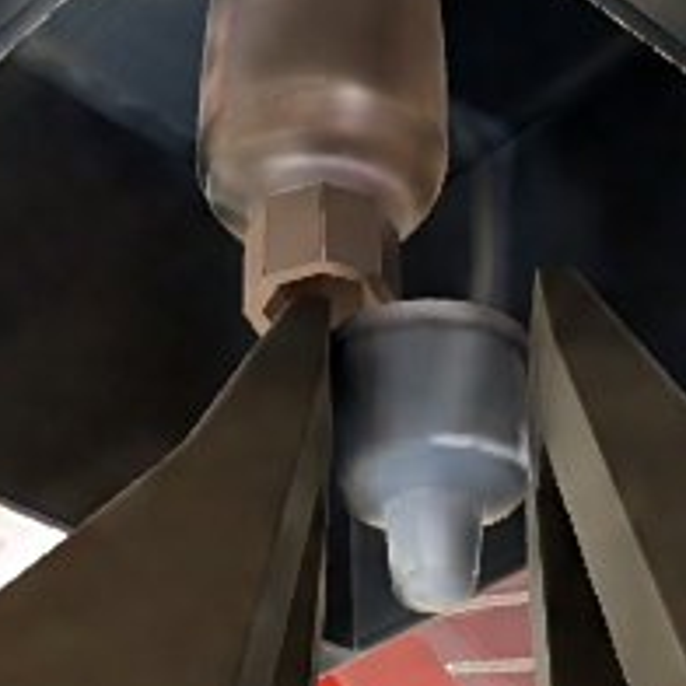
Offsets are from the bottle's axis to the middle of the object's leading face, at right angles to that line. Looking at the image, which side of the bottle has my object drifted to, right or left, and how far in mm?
Right, 8.2 mm

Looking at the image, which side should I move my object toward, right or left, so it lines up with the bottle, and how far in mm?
Left, 8.2 mm

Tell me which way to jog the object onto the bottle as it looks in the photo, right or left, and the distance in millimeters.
Left, 8.2 millimeters

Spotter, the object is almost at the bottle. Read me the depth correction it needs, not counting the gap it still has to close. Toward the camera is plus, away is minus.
+1.4 mm

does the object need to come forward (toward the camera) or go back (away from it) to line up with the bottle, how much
forward, 1.4 mm

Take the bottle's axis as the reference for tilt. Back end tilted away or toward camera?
away

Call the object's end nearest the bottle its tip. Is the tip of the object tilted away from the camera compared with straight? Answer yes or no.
no

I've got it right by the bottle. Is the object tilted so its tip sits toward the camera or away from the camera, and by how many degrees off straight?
Tip toward the camera, 7.0°
